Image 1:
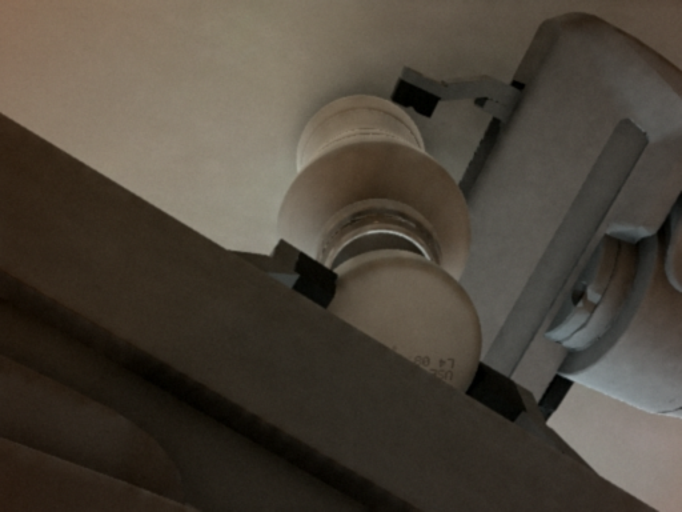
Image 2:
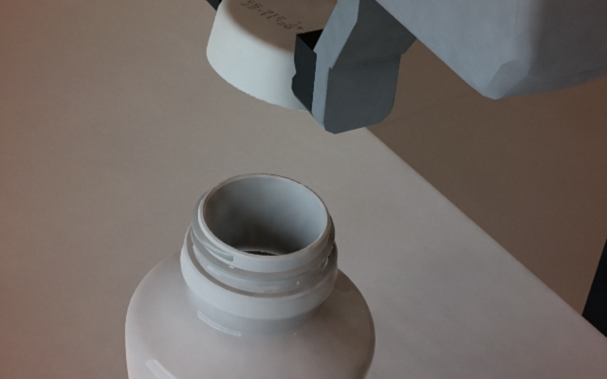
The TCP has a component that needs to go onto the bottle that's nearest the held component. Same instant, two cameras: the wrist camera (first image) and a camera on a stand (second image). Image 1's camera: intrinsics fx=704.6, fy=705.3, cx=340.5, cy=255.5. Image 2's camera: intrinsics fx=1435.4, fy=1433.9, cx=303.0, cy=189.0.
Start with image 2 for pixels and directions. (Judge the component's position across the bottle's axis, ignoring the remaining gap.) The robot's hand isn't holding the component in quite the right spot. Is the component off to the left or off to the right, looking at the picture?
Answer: It's off to the right.

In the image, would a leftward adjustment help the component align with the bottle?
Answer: Yes

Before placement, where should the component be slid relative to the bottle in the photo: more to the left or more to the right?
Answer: It should be slid more to the left.

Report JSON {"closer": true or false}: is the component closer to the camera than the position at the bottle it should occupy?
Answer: {"closer": false}

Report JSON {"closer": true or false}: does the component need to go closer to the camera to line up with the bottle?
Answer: {"closer": true}

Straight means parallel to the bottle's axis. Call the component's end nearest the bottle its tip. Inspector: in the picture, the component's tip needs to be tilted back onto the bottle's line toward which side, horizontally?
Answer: Right

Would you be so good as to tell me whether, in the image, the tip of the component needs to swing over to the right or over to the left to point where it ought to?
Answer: It needs to swing 8° over to the right.

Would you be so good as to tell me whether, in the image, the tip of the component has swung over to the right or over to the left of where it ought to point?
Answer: It has swung 8° over to the left.

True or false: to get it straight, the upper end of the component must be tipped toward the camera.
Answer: True
